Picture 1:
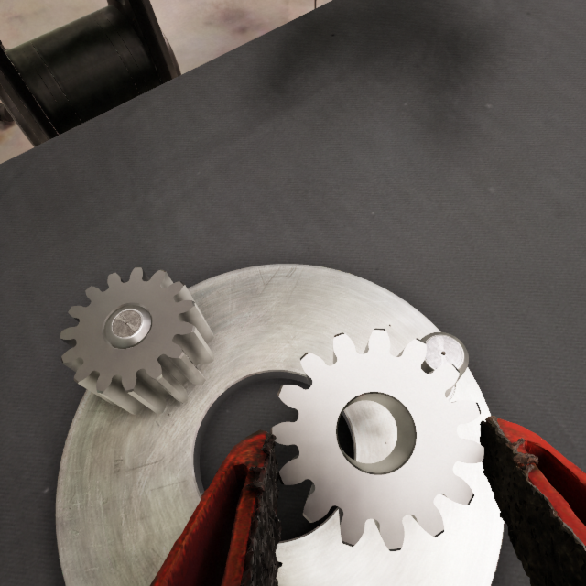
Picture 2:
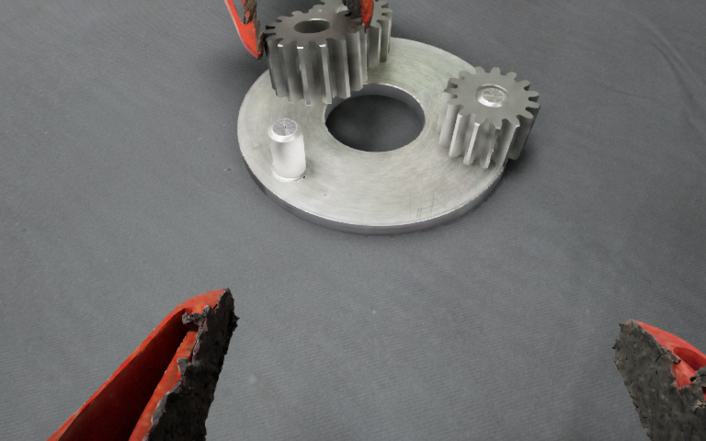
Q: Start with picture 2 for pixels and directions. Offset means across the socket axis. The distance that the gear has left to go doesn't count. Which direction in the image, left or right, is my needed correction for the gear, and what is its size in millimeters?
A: Right, 26 mm
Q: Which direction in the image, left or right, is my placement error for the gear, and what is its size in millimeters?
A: Left, 26 mm
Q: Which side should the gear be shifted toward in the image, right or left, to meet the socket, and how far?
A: Right, 26 mm
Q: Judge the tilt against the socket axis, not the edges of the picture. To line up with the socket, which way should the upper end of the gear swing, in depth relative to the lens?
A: Toward the lens
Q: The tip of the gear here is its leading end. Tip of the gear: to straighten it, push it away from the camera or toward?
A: Away
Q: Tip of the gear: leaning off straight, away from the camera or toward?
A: Toward
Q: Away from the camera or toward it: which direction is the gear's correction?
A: Away from the camera.
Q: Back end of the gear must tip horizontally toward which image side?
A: Right
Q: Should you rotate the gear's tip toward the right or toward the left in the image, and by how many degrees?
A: Toward the left, 4°
